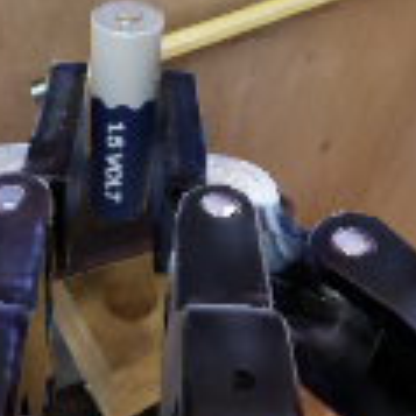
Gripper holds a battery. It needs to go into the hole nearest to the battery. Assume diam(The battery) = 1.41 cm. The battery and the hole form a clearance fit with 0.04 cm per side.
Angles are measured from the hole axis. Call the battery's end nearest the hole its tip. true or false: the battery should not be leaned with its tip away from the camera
false

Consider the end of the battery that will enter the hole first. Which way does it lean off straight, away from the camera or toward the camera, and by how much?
Toward the camera, 2°
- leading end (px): [118, 200]
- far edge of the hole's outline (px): [133, 275]
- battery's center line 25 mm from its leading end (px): [122, 116]
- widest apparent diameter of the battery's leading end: 59 px
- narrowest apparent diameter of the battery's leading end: 41 px
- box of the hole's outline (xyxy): [105, 275, 158, 321]
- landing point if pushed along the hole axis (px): [114, 295]
